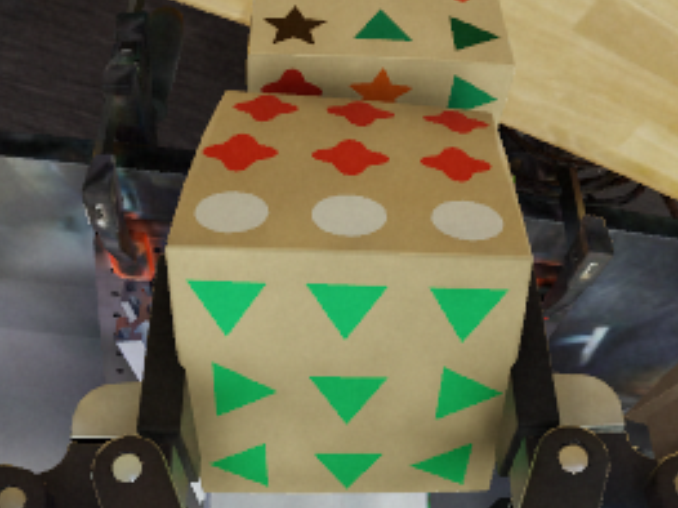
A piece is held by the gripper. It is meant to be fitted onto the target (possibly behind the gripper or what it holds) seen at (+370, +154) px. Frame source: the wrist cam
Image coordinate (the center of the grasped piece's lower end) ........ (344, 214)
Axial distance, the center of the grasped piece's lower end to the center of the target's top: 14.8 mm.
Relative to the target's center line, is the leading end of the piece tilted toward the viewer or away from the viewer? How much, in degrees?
away, 19 degrees

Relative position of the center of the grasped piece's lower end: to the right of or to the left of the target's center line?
left

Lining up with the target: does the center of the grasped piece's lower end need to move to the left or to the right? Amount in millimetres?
right, 6.3 mm

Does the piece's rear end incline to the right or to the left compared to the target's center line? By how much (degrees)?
right, 1 degree

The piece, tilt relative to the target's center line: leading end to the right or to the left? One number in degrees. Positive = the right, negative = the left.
-1

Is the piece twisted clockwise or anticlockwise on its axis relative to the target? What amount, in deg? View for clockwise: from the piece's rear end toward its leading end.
clockwise, 1 degree

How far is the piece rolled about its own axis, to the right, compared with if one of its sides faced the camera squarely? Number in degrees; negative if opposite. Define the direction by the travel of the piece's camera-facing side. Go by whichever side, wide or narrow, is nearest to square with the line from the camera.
7

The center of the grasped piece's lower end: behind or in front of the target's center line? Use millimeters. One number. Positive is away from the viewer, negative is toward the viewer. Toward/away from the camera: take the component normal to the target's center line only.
3.3
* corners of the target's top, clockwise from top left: (245, 54), (518, 68), (468, 234), (248, 227)
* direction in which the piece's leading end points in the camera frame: [-0.04, -0.59, 0.81]
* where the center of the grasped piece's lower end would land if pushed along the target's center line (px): (343, 165)
